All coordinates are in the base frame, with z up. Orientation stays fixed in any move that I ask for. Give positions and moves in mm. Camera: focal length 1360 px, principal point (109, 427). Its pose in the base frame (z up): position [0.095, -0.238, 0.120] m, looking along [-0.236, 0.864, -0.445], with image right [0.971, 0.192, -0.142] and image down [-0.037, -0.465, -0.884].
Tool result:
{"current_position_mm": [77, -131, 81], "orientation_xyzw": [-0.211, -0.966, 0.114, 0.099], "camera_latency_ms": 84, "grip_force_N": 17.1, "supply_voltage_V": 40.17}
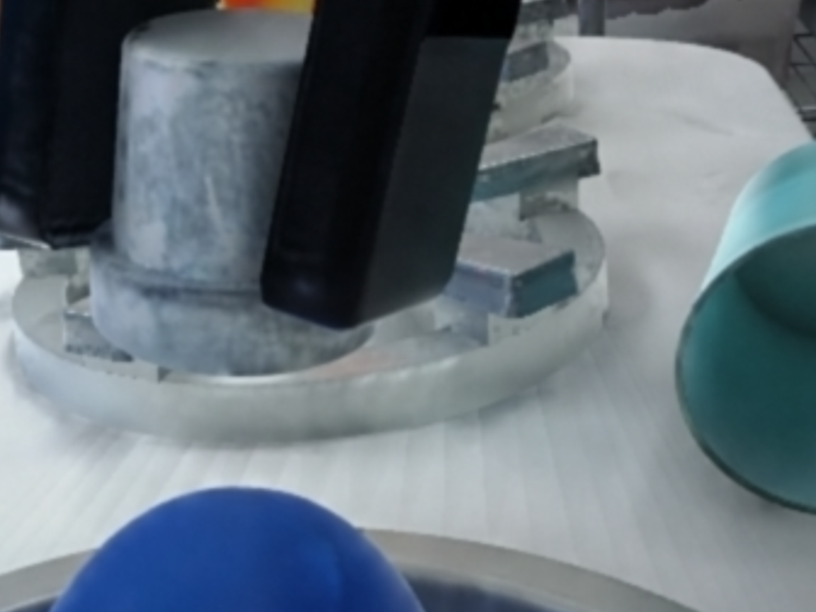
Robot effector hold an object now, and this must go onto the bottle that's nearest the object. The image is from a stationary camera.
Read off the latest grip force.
17.1 N

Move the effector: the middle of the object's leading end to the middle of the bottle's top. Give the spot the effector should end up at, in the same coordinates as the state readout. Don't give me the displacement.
[73, -133, 60]
